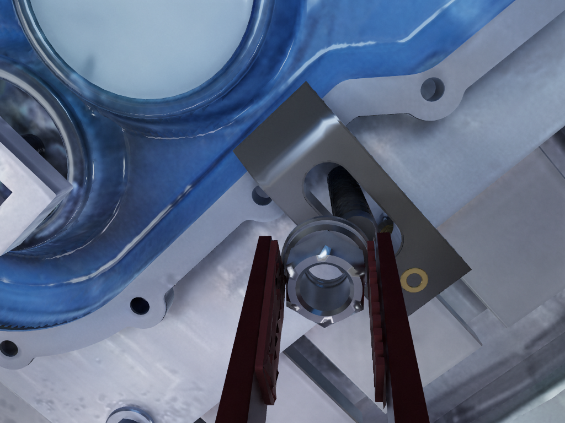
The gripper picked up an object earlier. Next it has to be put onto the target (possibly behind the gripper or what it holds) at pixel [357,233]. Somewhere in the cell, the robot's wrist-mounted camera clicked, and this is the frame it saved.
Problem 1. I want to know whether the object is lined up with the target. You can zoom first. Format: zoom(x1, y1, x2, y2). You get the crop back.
zoom(270, 170, 440, 340)
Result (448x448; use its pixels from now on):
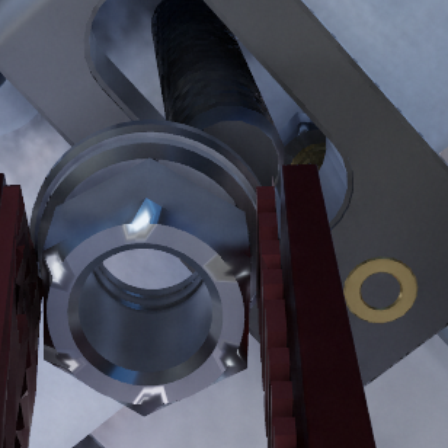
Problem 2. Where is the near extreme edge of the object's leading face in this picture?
(128, 121)
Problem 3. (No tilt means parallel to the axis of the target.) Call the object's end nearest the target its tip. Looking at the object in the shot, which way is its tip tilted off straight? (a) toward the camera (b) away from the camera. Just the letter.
b
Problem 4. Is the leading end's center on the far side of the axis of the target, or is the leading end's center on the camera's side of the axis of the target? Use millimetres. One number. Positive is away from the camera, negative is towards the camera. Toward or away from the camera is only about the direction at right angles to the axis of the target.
6.7
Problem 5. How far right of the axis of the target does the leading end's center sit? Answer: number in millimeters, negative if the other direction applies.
-12.0
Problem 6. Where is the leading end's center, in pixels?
(150, 235)
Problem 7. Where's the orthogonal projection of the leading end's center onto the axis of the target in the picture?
(232, 172)
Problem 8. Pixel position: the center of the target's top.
(230, 165)
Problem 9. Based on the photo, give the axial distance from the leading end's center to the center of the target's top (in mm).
2.8 mm
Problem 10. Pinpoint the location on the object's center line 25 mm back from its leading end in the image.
(144, 315)
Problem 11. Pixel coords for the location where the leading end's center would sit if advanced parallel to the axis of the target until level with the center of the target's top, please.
(150, 228)
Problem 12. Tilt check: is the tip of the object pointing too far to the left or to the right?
right
